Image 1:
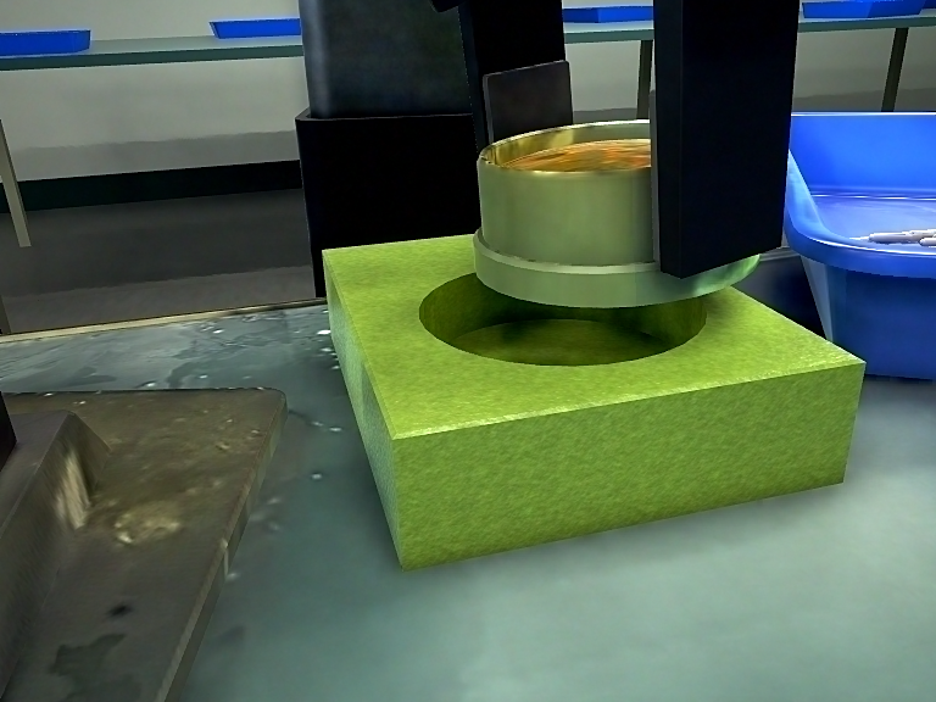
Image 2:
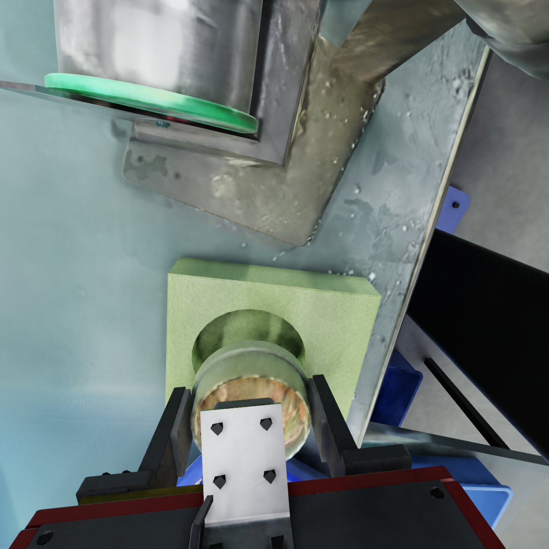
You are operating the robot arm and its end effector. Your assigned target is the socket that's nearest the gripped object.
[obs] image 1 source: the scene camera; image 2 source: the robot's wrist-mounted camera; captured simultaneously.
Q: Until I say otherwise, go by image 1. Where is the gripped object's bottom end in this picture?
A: (612, 260)
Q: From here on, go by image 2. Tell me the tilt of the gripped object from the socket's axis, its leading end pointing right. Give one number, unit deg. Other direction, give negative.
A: -1
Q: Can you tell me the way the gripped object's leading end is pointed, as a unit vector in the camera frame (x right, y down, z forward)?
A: [-0.08, -0.30, 0.95]
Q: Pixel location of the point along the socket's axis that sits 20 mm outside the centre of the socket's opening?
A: (248, 380)
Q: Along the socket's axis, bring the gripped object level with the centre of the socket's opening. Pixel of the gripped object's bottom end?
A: (251, 380)
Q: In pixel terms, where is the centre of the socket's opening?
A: (249, 359)
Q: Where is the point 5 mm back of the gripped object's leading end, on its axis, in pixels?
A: (251, 395)
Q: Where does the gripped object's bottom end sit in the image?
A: (251, 390)
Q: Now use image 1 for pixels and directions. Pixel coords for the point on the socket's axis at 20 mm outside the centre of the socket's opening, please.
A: (561, 232)
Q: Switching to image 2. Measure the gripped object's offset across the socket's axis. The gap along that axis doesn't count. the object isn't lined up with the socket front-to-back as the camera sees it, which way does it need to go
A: forward, toward the camera
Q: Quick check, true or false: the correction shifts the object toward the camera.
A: True
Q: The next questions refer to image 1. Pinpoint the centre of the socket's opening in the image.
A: (559, 305)
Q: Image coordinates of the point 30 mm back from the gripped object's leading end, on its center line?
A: (610, 147)
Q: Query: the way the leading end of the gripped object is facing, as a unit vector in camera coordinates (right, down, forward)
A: [0.10, 0.91, 0.41]
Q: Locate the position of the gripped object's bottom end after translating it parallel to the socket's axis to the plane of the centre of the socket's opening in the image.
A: (611, 294)
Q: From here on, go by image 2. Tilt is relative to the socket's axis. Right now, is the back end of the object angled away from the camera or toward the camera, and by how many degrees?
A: Toward the camera, 4 degrees
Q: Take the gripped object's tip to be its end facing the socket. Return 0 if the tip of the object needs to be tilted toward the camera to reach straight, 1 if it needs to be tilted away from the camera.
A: 0
